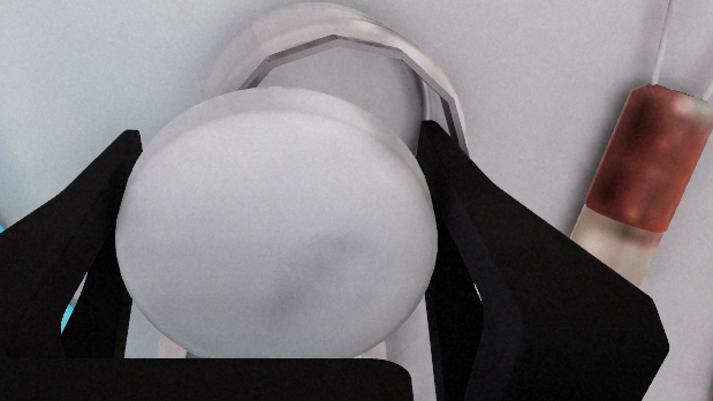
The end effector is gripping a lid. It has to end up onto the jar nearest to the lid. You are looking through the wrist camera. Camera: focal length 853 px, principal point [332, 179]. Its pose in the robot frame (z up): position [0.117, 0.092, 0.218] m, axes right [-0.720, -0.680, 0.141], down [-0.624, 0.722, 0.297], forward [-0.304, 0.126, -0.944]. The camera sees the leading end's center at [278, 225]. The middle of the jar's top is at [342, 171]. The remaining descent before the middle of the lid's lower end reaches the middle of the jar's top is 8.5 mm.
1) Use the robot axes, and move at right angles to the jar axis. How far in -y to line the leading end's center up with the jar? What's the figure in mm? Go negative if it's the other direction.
15.5
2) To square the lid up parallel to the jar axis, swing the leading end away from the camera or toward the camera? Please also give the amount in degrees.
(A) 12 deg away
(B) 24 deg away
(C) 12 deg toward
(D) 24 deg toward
A
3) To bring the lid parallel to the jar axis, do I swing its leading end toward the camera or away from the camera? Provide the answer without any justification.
away
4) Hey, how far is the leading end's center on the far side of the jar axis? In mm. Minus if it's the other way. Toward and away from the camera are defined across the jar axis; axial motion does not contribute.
3.1
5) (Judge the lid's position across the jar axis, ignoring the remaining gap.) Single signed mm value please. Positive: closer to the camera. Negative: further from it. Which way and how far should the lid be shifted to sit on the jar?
3.1
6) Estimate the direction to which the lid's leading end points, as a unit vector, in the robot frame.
[0.09, -0.25, -0.96]
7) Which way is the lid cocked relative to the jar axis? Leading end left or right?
right
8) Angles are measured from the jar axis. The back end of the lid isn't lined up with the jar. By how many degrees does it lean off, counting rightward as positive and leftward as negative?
-10°
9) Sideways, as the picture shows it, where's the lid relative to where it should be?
Too far left
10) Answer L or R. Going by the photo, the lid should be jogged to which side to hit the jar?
R
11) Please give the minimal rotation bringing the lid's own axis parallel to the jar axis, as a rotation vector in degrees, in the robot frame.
[15, 5, 0]
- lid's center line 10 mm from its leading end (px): [277, 256]
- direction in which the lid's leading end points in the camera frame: [-0.03, -0.53, 0.85]
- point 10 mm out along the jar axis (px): [350, 186]
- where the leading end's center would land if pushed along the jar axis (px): [275, 211]
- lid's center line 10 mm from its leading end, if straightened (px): [283, 244]
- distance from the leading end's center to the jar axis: 16.2 mm
